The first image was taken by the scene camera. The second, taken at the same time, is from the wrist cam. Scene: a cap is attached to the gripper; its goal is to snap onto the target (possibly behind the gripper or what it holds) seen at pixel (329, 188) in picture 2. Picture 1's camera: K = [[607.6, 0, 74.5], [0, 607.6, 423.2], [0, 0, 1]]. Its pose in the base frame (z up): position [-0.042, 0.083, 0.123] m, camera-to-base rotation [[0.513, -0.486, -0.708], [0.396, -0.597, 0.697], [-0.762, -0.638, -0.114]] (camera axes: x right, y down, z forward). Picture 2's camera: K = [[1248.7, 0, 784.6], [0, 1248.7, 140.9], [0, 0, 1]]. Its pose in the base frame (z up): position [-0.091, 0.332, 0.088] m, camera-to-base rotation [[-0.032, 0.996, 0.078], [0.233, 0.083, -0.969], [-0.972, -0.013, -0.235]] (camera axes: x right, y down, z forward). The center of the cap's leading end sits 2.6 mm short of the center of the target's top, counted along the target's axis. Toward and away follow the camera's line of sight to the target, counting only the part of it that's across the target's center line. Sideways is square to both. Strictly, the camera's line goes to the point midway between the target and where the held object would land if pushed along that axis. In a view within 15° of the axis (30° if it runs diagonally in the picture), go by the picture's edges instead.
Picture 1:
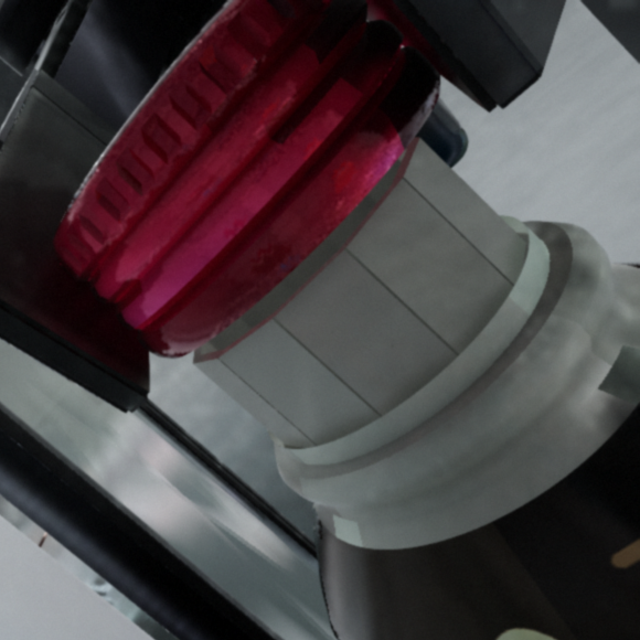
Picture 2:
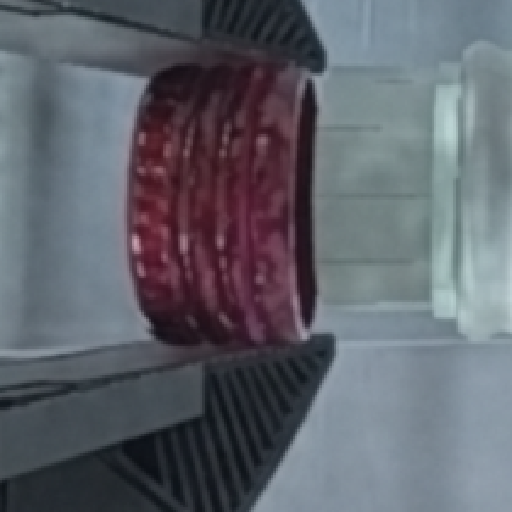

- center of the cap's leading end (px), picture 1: (285, 236)
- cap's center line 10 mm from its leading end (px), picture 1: (220, 172)
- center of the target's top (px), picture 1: (290, 256)
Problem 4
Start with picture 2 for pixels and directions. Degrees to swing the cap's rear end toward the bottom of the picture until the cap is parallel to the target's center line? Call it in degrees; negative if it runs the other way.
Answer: -1
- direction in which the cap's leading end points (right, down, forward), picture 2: [0.97, 0.00, 0.26]
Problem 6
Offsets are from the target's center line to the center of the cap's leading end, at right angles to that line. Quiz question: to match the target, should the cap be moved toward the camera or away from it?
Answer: Toward it
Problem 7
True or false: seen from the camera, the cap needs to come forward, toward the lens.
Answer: True
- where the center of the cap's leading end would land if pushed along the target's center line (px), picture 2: (331, 203)
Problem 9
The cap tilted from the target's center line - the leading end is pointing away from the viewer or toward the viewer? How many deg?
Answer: 1° away
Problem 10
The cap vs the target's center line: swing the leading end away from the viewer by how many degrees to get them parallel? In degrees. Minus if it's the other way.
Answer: -1
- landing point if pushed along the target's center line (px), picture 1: (302, 252)
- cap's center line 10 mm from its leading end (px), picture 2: (232, 204)
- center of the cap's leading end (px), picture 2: (311, 203)
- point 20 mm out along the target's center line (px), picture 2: (167, 188)
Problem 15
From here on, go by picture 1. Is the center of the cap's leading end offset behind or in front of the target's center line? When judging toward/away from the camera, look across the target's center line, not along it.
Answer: in front
